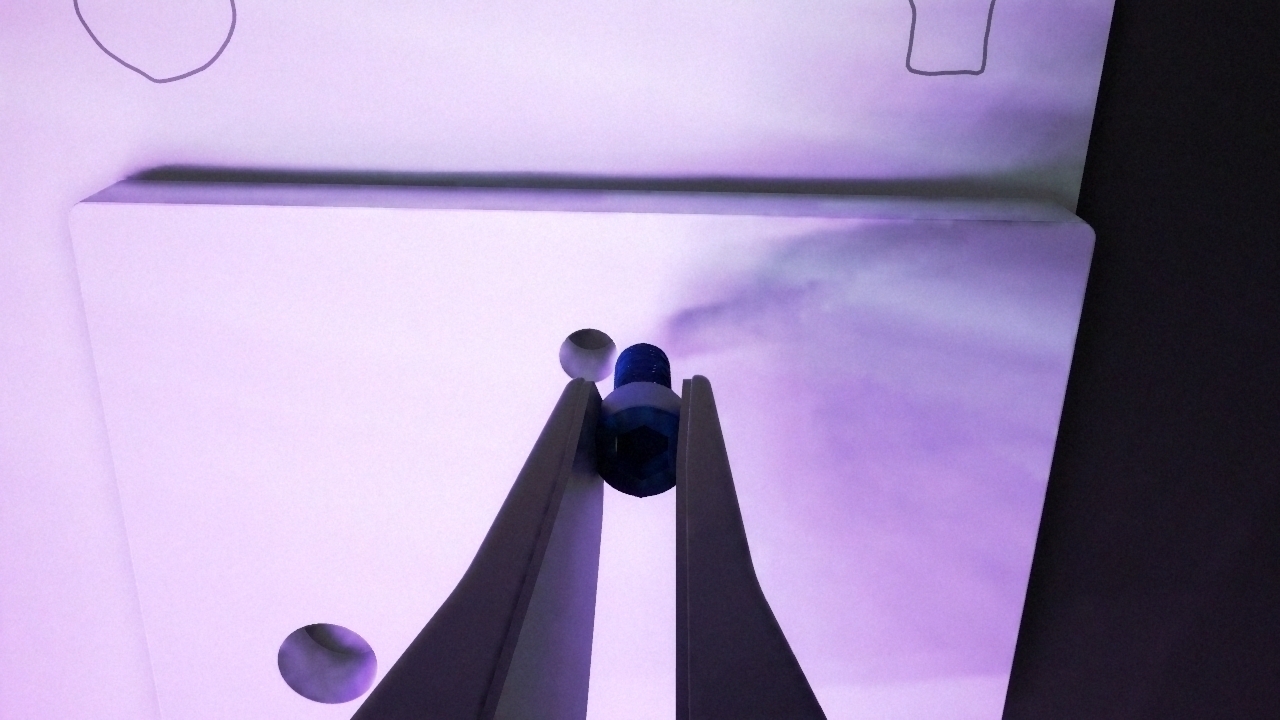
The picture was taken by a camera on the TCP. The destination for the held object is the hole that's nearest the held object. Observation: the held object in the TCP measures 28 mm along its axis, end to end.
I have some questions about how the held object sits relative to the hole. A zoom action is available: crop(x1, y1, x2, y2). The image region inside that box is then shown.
crop(520, 220, 770, 470)
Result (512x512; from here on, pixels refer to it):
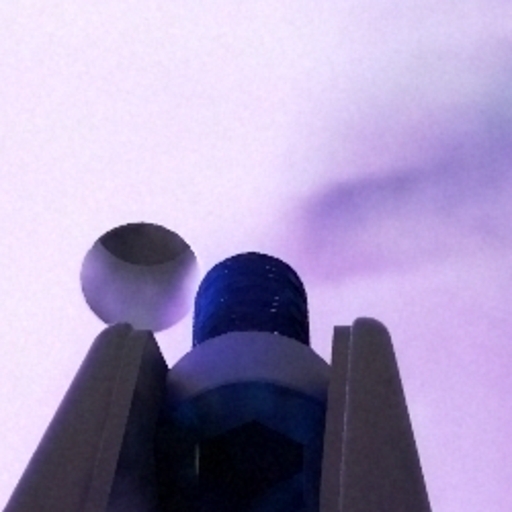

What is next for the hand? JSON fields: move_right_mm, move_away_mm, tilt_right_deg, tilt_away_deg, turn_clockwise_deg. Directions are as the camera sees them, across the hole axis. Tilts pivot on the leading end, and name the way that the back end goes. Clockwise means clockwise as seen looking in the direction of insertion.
{"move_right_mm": -8.0, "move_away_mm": 2.2, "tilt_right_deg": 1, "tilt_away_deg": 1, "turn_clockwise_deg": 0}
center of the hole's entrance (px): [141, 279]
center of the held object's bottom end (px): [251, 301]
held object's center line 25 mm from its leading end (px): [251, 455]
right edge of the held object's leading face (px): [307, 303]
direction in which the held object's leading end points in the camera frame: [0.00, -0.36, 0.93]
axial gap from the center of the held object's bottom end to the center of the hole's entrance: 0.009 m
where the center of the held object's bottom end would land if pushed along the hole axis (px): [248, 253]
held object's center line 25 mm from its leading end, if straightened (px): [258, 464]
